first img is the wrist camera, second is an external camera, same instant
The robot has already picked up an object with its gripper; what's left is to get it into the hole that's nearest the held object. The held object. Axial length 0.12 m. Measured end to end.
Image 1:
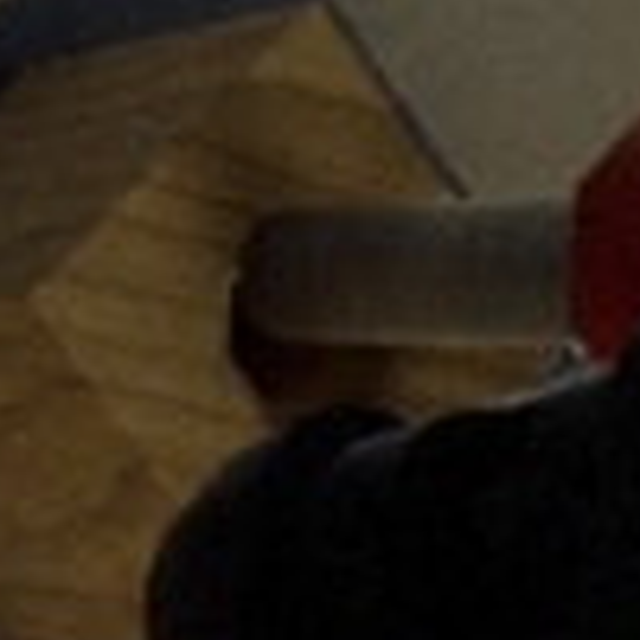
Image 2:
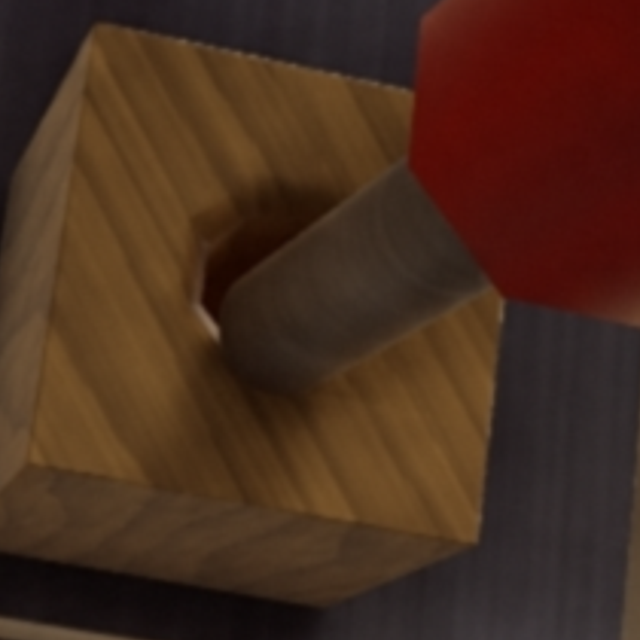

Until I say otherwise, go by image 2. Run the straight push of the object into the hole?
No. Tilt the object's rear end 5.5° to the left, pivoting on its leading end. Shift the object 1 mm to the right and 4 mm toward the top of the picture. Then push it straight in.
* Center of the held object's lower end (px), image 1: (289, 273)
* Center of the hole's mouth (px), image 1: (309, 325)
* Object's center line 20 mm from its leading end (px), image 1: (476, 271)
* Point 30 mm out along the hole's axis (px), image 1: (622, 286)
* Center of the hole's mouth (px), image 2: (286, 281)
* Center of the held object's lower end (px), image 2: (277, 333)
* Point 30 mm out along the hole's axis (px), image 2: (441, 137)
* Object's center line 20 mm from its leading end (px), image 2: (405, 250)
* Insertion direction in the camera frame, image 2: [-0.23, 0.21, 0.95]
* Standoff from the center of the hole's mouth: 1 mm
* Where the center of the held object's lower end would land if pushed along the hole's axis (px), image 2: (273, 336)
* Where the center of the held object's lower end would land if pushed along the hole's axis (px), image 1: (280, 274)

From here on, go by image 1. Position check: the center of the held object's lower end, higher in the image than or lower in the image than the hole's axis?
Higher

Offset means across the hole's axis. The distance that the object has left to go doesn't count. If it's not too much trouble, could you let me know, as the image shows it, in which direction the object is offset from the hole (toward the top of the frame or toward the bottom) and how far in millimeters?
Toward the top of the frame, 3 mm
